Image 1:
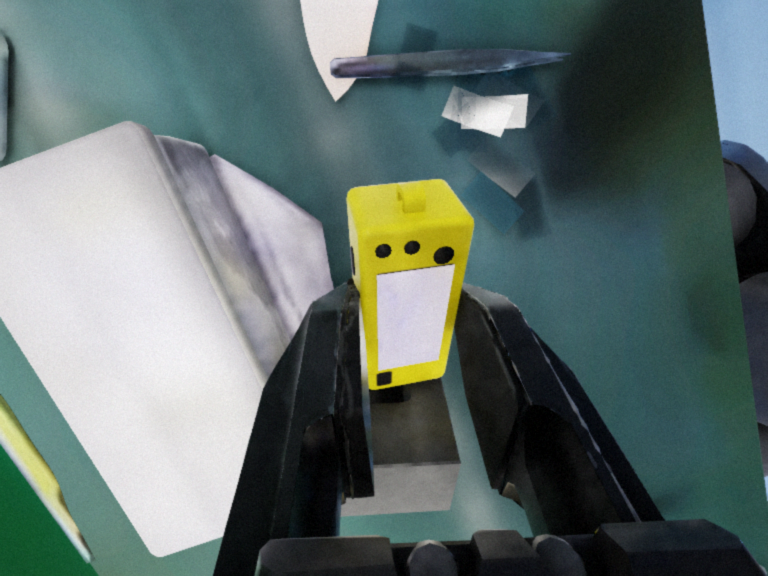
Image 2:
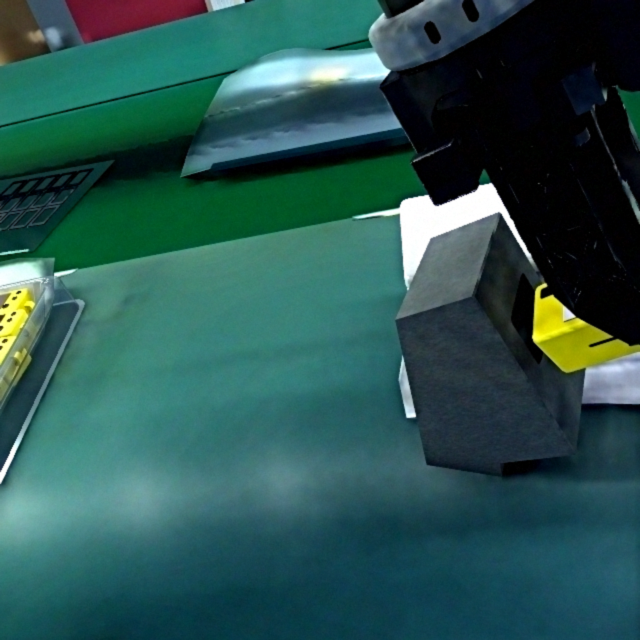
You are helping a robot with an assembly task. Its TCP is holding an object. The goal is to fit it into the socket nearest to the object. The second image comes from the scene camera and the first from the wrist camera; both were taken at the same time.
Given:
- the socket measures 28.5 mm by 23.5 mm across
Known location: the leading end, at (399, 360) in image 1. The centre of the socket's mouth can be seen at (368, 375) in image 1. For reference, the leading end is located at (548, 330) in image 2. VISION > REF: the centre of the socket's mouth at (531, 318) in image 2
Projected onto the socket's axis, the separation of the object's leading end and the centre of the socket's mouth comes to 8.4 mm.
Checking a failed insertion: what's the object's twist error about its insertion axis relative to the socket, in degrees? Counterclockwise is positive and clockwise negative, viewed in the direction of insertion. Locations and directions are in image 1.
9°
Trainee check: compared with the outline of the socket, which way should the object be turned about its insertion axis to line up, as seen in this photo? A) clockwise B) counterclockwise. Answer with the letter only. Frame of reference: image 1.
A
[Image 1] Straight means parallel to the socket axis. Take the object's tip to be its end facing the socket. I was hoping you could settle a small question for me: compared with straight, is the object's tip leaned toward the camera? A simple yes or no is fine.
No
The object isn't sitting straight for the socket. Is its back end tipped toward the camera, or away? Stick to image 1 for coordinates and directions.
Toward
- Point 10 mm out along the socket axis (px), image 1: (367, 356)
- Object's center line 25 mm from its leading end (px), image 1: (402, 309)
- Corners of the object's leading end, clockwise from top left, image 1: (358, 344), (426, 332), (444, 378), (368, 393)
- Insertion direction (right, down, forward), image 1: [0.00, 0.81, 0.59]
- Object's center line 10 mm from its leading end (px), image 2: (575, 320)
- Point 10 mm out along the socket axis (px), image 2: (557, 311)
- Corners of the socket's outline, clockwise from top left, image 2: (522, 270), (549, 316), (540, 367), (509, 320)
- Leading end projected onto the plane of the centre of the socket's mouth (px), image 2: (525, 336)
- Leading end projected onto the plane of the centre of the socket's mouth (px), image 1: (398, 376)
